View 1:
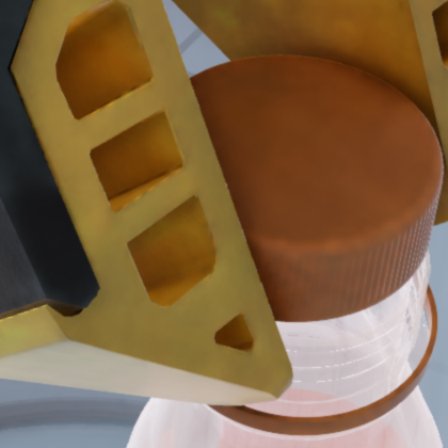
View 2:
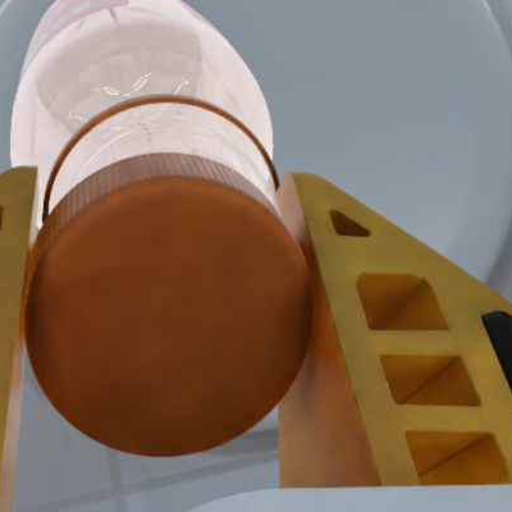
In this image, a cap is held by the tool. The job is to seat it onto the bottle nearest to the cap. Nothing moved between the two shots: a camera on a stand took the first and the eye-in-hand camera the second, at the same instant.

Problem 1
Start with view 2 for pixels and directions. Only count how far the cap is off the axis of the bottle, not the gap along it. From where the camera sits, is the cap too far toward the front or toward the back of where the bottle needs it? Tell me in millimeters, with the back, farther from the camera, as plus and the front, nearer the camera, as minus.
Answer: +4.3 mm
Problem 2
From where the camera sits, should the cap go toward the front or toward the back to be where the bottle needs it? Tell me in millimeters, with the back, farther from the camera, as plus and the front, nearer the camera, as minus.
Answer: -4.3 mm
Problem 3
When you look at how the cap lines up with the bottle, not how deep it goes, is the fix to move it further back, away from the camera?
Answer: No
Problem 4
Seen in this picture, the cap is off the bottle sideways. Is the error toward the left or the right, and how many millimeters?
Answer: Toward the left, 3.1 mm
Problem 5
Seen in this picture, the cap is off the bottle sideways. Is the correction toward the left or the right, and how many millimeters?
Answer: Toward the right, 3.1 mm
